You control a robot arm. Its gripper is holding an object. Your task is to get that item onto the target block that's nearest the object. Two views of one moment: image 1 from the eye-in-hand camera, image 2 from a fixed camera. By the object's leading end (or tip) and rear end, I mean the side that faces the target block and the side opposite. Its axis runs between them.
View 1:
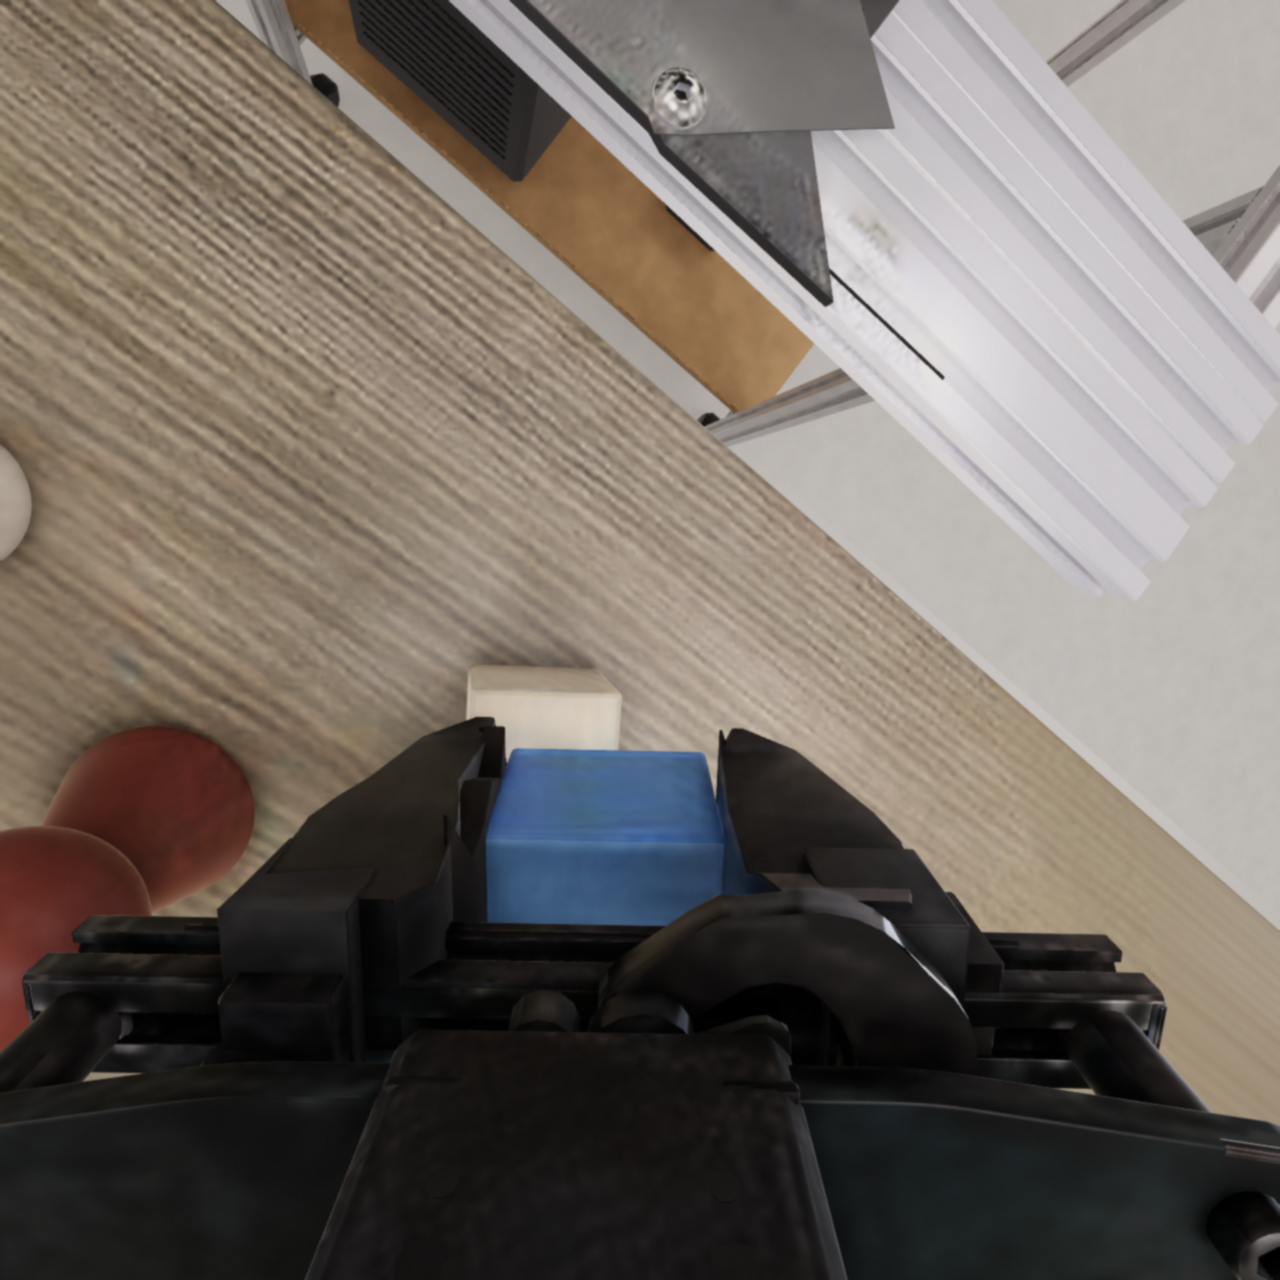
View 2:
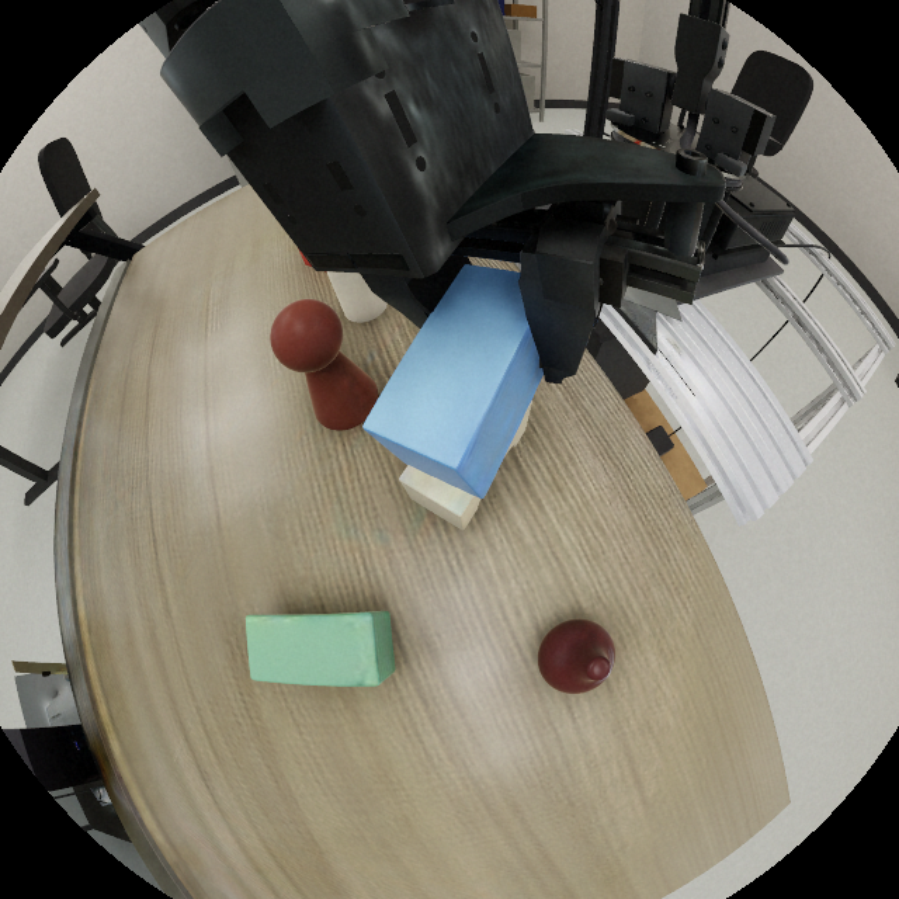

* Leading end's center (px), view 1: [605, 921]
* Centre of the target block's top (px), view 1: [539, 839]
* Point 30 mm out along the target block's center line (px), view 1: [556, 906]
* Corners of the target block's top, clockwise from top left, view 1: [469, 687], [624, 691], [604, 980], [455, 987]
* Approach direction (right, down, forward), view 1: [-0.21, -0.13, 0.97]
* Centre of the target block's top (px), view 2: [468, 437]
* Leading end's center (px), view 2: [484, 398]
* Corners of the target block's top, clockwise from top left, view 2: [474, 369], [534, 398], [460, 518], [396, 478]
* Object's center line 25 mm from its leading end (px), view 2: [462, 353]
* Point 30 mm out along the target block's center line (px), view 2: [466, 399]
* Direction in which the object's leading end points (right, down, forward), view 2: [0.31, 0.35, 0.88]
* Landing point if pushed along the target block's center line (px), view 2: [483, 444]
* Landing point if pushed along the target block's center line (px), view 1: [575, 838]
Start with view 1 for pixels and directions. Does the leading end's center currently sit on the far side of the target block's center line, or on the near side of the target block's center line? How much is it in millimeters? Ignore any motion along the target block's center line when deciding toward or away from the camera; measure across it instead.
Far side, 2 mm
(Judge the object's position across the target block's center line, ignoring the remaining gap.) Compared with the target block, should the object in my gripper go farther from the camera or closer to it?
It should go closer to the camera.
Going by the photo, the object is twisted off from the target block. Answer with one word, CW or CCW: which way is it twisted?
CCW
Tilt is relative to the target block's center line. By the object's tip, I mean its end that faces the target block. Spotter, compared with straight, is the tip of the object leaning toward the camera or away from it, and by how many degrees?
Toward the camera, 4°
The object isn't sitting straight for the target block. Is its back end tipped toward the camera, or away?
Away
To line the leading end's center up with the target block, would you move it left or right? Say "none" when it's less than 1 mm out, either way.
Left
